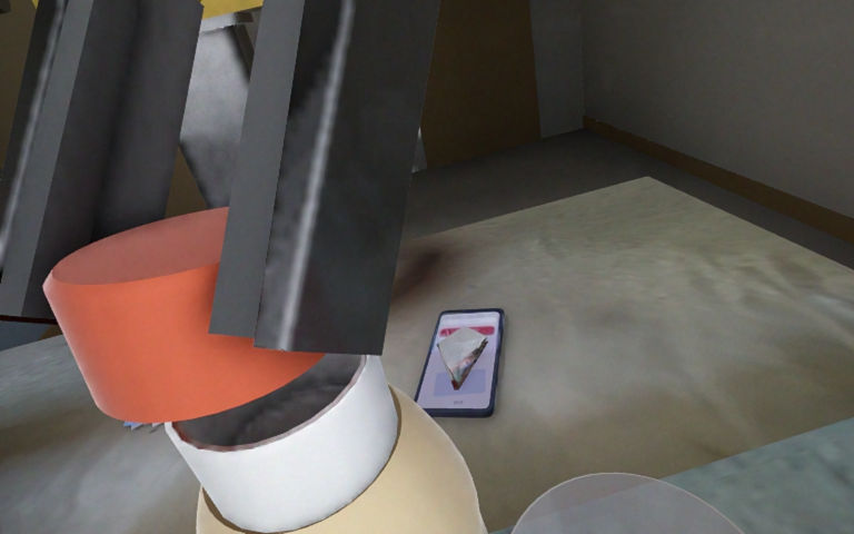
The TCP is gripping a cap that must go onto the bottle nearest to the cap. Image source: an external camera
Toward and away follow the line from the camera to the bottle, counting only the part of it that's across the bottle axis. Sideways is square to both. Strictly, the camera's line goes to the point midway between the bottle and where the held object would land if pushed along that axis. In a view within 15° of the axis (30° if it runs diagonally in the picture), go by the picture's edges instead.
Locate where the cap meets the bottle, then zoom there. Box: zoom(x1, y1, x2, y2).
zoom(0, 44, 490, 534)
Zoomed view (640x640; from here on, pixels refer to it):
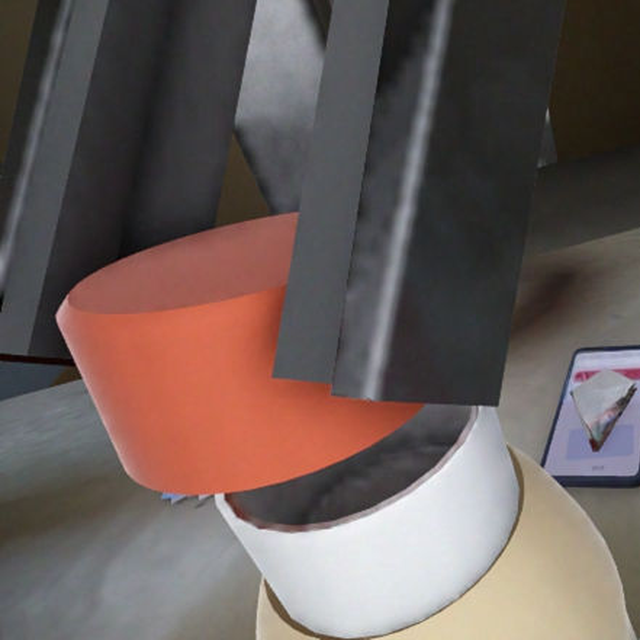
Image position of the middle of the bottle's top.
(355, 424)
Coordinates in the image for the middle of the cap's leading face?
(295, 392)
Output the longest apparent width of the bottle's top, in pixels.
297
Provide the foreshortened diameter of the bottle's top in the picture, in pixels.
157
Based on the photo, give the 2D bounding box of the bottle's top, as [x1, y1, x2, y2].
[214, 343, 486, 539]
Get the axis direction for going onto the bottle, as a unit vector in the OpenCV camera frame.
[0.20, 0.85, 0.49]
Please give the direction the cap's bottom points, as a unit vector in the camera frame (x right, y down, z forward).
[0.13, 0.92, 0.37]
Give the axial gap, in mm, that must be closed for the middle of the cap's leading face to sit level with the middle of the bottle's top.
5 mm
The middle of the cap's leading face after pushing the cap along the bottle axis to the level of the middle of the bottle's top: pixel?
(309, 419)
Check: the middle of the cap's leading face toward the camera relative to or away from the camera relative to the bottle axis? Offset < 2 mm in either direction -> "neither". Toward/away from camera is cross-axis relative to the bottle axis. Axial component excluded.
Away
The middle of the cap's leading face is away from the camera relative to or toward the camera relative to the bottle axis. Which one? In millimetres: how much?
6 mm away
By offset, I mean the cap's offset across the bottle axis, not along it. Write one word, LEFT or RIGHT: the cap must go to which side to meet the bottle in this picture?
RIGHT
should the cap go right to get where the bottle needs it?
yes
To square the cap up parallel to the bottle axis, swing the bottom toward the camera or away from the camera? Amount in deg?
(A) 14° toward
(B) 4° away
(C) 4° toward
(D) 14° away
B
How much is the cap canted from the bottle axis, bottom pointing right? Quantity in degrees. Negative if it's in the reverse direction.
-8
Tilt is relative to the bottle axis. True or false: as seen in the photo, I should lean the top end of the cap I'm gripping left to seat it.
True
